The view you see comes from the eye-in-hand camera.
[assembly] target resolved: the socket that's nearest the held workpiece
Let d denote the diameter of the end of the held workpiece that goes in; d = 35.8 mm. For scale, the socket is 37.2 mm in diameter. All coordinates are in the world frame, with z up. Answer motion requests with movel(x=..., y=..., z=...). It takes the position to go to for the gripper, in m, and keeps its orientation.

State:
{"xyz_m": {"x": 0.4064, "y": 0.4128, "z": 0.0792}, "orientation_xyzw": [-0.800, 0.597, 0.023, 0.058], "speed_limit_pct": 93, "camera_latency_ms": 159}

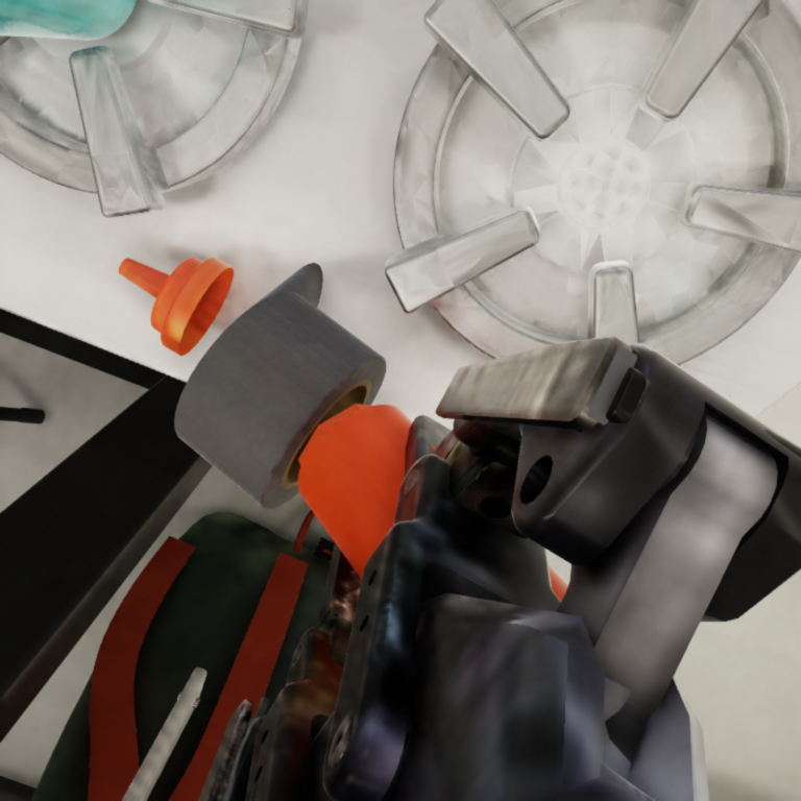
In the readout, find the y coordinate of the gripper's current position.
0.4128 m

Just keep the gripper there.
movel(x=0.4064, y=0.4128, z=0.0792)

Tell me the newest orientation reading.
[-0.800, 0.597, 0.023, 0.058]
